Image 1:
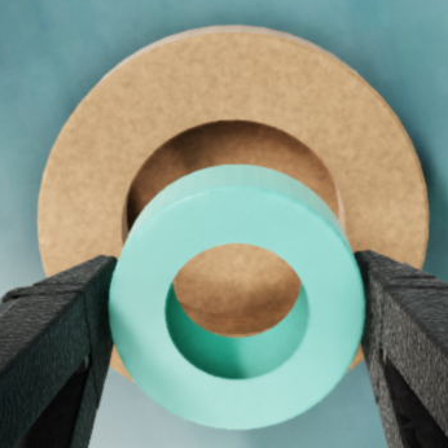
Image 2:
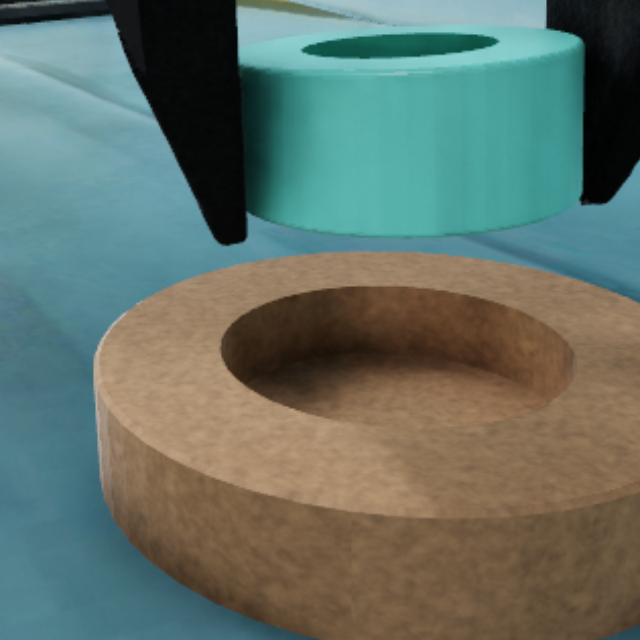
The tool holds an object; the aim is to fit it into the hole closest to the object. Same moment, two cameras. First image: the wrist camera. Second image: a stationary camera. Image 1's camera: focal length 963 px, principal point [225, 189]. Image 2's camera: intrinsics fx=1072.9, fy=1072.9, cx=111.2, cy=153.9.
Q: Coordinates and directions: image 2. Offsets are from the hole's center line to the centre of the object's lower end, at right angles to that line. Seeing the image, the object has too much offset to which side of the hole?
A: The right
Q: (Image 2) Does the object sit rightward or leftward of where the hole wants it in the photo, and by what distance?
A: Rightward, 1 mm
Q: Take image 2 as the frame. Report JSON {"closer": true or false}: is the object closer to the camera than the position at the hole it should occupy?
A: {"closer": true}
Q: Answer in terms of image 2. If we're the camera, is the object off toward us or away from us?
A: toward us
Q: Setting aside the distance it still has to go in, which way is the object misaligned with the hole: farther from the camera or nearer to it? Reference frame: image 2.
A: Nearer
